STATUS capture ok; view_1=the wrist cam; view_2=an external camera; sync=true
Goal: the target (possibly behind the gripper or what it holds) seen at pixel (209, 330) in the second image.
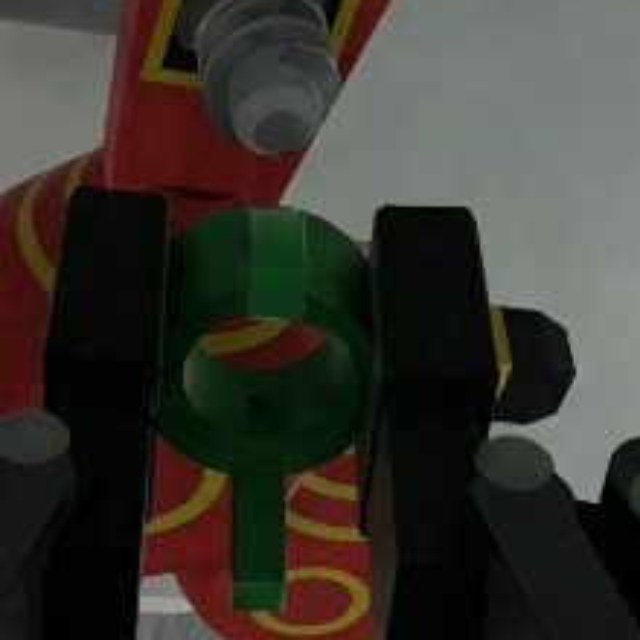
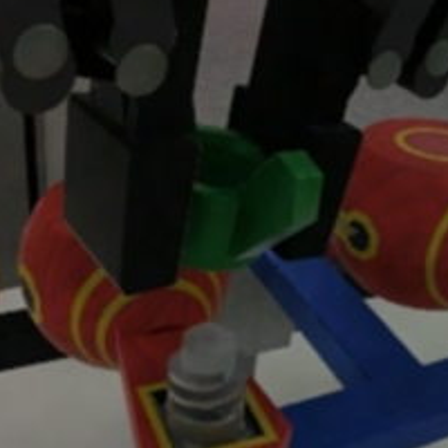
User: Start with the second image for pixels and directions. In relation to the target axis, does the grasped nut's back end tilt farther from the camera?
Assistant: No
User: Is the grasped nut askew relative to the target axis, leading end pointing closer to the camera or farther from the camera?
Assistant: Farther
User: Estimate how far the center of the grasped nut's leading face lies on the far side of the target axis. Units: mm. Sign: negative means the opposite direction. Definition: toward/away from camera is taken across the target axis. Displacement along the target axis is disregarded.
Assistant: 7
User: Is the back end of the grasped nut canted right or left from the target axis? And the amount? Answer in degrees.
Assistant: 8° right
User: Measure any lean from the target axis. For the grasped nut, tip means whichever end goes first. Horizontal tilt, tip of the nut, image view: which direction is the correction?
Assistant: Right
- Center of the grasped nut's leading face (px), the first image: (258, 298)
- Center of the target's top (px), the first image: (278, 134)
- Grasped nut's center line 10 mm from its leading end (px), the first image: (262, 378)
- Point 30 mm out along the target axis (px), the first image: (318, 421)
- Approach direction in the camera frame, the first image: [-0.06, -0.71, 0.71]
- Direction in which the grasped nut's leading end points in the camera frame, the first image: [0.00, -0.59, 0.81]
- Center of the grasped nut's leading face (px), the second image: (197, 230)
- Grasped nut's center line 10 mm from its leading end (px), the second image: (212, 164)
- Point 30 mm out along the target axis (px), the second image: (226, 109)
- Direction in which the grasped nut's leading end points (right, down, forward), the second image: [-0.23, 0.70, 0.68]
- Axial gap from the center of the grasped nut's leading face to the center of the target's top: 11 mm
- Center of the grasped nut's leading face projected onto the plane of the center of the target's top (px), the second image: (193, 298)
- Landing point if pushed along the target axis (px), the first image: (247, 203)
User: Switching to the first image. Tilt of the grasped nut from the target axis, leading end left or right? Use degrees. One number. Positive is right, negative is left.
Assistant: 2
